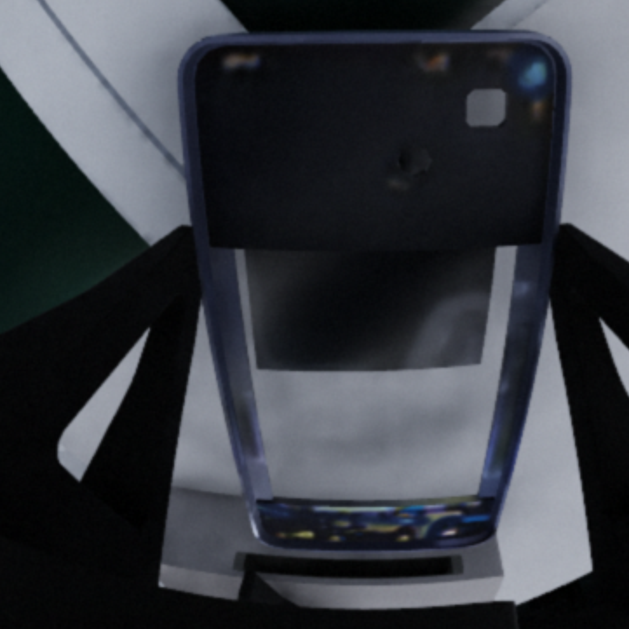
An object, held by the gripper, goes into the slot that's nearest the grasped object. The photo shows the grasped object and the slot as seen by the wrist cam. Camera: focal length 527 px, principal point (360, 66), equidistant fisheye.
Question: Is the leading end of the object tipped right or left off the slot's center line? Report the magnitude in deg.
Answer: 1° left
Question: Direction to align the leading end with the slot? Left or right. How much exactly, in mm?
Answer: 10.6 mm left
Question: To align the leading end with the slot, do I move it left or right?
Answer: Left
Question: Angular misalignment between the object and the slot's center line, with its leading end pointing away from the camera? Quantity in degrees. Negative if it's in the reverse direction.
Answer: -3
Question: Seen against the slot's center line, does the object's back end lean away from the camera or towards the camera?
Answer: Away
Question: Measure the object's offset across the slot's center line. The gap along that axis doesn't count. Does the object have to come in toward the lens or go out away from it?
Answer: out
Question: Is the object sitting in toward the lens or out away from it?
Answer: in
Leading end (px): (375, 545)
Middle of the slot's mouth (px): (347, 568)
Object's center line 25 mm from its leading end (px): (375, 507)
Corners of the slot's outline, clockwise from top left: (246, 553), (451, 556), (453, 573), (242, 570)
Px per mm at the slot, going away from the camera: 2.1
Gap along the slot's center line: 32.3 mm
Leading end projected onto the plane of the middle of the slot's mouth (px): (376, 579)
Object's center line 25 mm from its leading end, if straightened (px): (373, 511)
